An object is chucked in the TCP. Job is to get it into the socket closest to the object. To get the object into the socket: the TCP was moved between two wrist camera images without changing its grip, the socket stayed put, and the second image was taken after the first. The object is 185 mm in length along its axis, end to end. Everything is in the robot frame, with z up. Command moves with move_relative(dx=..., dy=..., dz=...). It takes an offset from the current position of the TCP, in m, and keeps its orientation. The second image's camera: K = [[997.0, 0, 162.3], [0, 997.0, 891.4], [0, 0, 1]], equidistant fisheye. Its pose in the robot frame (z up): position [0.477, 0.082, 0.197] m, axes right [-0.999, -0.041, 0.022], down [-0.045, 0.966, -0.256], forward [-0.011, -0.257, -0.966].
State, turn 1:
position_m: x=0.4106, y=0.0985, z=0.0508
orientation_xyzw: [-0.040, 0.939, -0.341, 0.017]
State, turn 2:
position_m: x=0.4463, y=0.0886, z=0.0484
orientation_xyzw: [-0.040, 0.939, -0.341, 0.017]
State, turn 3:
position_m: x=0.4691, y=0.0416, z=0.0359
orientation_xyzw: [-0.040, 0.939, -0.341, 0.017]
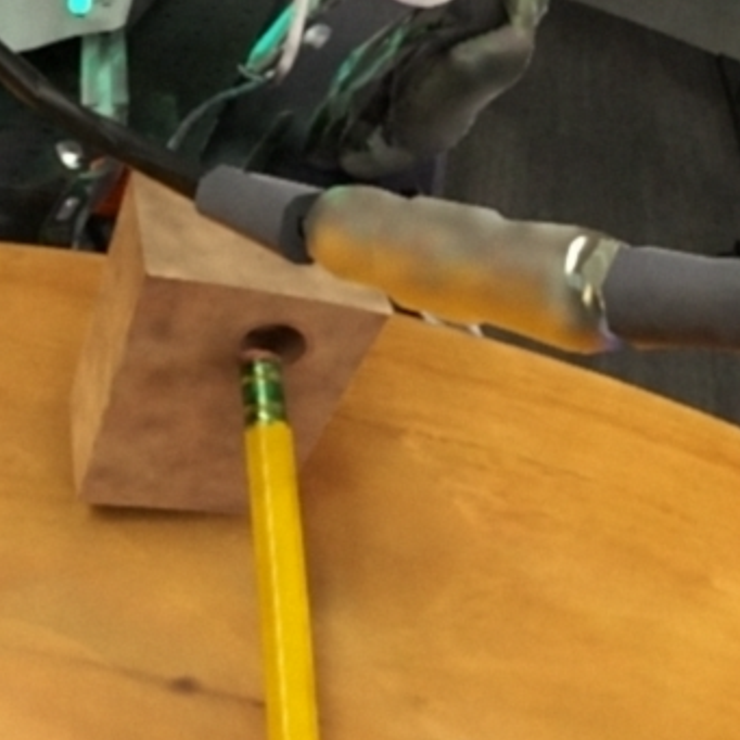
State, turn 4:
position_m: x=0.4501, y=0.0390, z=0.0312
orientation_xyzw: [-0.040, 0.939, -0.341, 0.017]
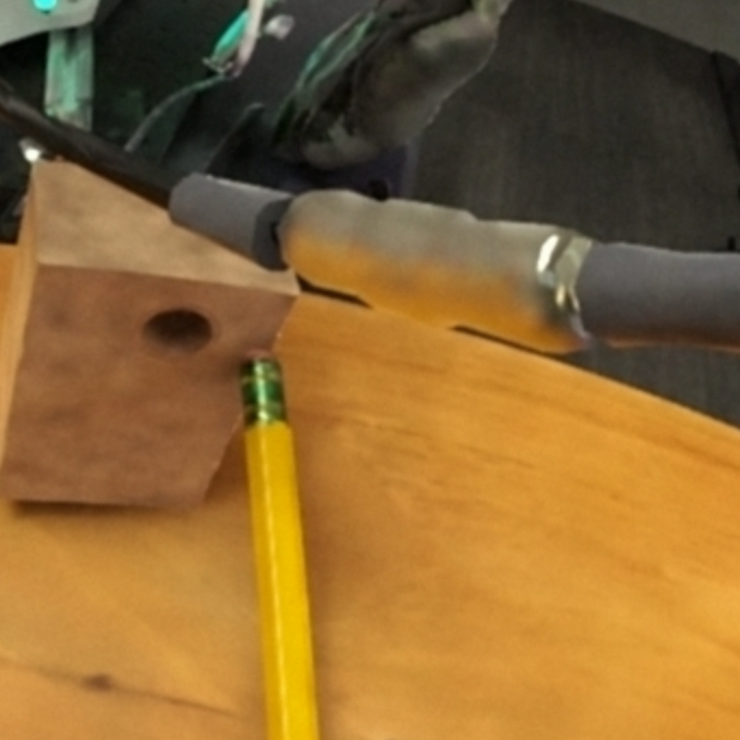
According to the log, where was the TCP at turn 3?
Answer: x=0.4691, y=0.0416, z=0.0359
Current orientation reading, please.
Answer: [-0.040, 0.939, -0.341, 0.017]
